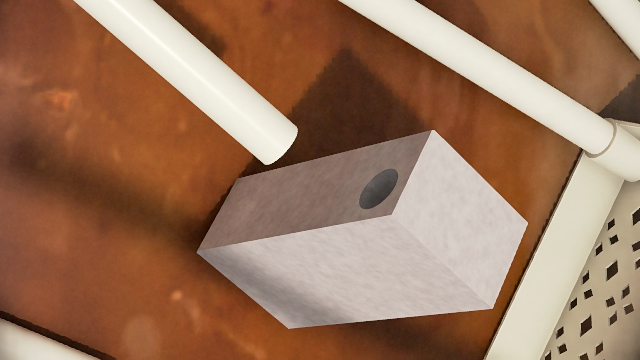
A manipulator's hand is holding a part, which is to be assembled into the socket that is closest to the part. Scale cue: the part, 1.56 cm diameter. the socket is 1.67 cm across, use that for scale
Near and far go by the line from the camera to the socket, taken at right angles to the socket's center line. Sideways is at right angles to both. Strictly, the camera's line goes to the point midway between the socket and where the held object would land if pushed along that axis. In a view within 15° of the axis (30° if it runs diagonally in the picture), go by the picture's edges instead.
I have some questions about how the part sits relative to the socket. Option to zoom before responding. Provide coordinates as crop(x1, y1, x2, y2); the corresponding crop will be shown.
crop(140, 0, 490, 350)
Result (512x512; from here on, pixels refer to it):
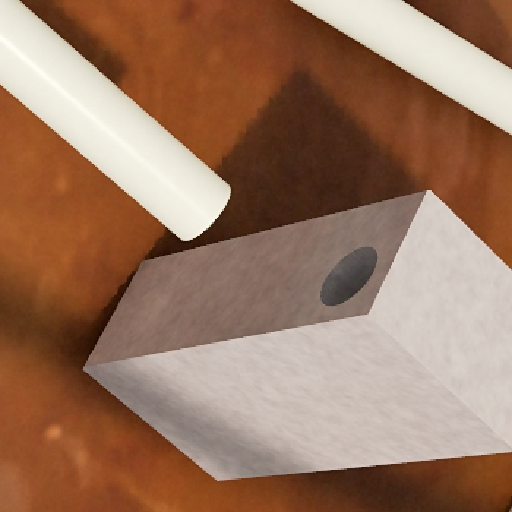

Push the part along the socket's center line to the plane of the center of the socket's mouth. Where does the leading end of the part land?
(311, 308)

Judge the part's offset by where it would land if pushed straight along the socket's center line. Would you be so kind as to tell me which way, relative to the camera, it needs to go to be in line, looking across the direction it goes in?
Toward the camera

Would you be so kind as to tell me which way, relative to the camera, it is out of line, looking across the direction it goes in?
Away from the camera

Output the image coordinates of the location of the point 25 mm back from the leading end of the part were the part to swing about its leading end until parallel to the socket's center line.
(126, 140)

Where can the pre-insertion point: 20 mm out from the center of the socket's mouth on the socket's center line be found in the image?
(289, 220)

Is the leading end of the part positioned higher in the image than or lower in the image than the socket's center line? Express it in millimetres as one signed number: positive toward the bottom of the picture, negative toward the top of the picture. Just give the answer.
11.1

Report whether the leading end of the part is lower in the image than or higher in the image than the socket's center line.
Lower

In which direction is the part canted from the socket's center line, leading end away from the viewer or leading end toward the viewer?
Toward

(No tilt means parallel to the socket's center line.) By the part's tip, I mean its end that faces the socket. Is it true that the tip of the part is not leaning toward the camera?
No

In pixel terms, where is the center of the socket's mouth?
(348, 276)

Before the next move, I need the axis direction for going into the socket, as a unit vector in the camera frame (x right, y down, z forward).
[0.67, 0.61, 0.43]

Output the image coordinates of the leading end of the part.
(206, 213)

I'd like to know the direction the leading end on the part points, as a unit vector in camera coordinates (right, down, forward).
[0.71, 0.61, 0.35]
